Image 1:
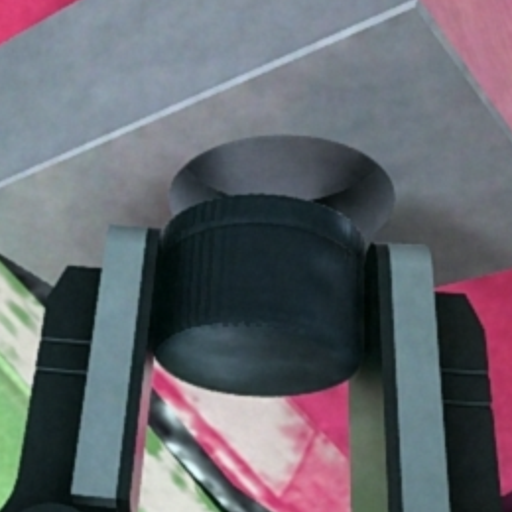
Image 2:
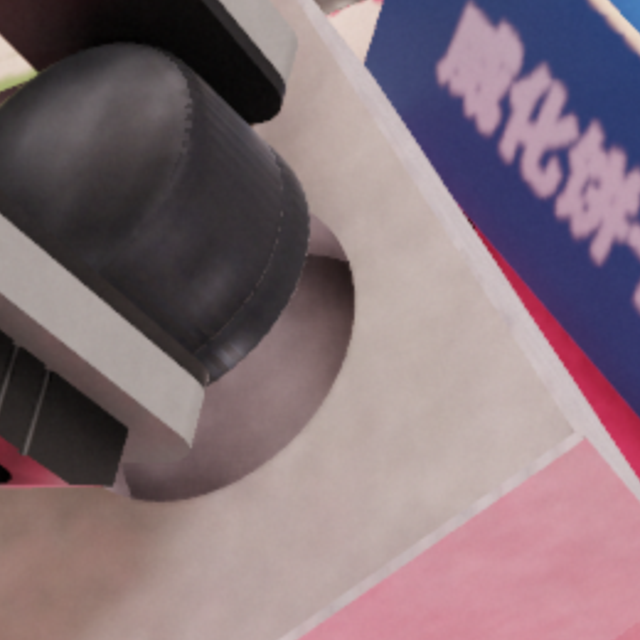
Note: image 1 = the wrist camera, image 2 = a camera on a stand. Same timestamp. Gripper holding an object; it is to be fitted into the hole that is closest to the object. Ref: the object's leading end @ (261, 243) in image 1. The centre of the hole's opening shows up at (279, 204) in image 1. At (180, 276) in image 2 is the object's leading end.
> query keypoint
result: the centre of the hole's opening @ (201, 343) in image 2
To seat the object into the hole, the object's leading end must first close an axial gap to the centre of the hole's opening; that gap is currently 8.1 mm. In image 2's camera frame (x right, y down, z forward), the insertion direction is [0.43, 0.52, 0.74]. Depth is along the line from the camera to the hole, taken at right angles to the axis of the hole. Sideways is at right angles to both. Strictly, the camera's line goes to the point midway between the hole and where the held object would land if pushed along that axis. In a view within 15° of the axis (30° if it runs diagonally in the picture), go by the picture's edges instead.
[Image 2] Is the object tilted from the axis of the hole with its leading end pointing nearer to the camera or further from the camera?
nearer
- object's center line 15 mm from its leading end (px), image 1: (257, 343)
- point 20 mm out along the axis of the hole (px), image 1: (276, 327)
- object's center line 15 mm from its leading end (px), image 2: (81, 189)
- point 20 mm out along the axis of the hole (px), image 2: (82, 234)
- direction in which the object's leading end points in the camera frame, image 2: [0.48, 0.51, 0.71]
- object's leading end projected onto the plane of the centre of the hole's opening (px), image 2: (225, 318)
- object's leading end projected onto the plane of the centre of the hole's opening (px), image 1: (263, 195)
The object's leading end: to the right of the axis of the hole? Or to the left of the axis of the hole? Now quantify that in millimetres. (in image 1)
left, 2 mm
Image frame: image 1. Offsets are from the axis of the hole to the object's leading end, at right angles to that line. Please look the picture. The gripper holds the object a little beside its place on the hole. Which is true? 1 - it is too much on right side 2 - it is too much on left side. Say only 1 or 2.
2
